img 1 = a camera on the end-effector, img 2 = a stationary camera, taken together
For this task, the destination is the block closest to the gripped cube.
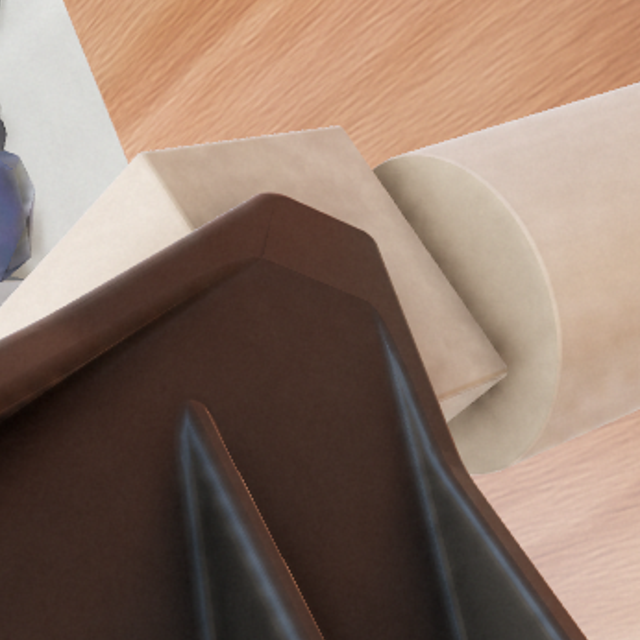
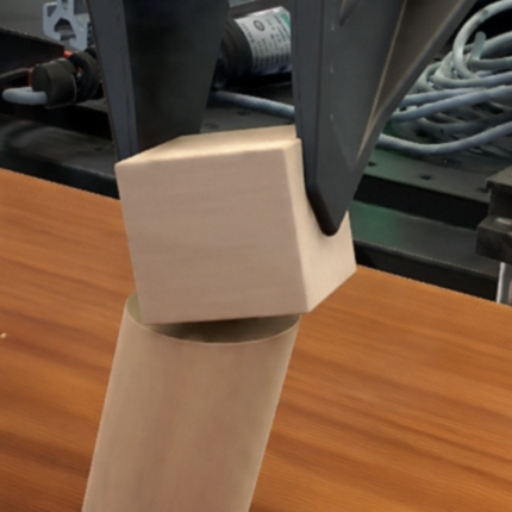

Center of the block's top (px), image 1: x=435, y=317
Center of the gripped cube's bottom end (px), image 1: x=327, y=333
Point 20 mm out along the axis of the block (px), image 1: x=268, y=371
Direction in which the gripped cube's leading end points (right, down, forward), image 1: [0.53, -0.17, 0.83]
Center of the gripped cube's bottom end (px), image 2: x=253, y=298
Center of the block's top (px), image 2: x=214, y=305
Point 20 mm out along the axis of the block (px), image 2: x=219, y=202
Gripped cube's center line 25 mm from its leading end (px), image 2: x=231, y=159
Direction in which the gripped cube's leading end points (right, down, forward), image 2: [0.13, 0.97, 0.21]
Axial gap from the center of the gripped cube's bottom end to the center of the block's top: 5 mm
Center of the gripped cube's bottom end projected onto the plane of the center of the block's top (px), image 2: x=252, y=325
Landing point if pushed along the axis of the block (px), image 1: x=367, y=320

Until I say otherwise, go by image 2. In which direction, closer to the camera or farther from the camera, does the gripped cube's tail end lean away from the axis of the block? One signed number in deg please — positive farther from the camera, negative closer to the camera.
10.4

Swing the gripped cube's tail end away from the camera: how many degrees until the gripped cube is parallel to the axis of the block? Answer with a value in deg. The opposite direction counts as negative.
-10.4

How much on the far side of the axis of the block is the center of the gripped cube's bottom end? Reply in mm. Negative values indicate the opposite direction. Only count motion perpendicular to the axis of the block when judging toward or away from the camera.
-8

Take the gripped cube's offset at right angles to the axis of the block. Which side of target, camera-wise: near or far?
Near.

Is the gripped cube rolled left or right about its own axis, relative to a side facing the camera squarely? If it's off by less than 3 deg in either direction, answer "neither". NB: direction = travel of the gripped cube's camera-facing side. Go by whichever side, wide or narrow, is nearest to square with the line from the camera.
Left

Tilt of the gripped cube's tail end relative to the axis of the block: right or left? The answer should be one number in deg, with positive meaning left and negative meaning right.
12.2

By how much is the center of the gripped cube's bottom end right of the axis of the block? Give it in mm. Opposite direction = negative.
7

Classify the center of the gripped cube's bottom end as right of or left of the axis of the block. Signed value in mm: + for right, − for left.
7

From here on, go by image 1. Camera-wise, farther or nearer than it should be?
Farther

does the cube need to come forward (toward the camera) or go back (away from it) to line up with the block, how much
forward, 10 mm
